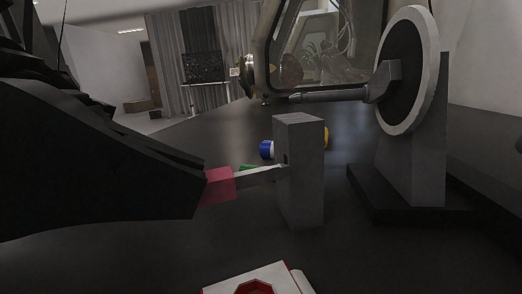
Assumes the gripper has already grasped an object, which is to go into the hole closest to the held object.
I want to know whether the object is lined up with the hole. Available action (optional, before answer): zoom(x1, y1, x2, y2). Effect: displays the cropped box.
zoom(230, 110, 330, 210)
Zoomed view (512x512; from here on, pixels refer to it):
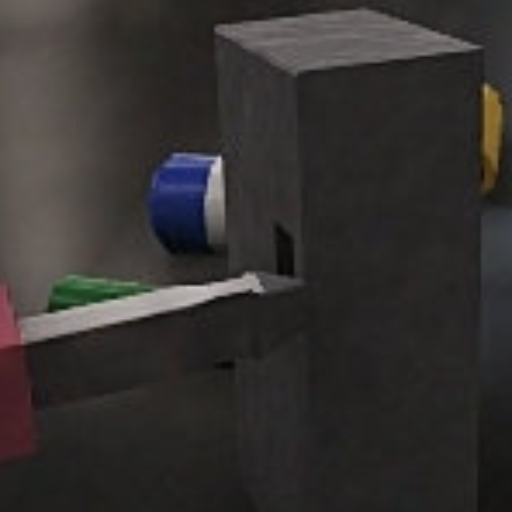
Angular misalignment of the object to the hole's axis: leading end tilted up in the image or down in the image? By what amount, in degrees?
2.6° up
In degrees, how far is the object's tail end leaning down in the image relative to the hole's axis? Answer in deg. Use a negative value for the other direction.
2.6
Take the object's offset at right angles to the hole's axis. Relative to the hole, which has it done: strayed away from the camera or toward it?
toward
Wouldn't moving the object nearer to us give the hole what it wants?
No
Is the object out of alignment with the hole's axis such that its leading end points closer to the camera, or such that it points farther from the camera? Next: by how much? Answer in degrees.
2.4° farther
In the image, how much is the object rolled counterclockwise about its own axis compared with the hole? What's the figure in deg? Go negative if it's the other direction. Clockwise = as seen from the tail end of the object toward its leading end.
-12.6
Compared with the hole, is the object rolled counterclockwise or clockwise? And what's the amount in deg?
12.6° clockwise
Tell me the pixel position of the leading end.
[304, 304]
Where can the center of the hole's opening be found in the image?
[285, 272]
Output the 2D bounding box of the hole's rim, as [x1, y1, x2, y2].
[274, 219, 296, 327]
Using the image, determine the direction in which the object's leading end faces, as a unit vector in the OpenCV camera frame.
[0.96, -0.18, 0.23]
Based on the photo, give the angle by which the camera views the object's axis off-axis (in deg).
70.3
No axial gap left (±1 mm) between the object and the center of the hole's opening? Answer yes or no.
yes
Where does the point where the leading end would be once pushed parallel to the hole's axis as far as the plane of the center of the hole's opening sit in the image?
[308, 304]
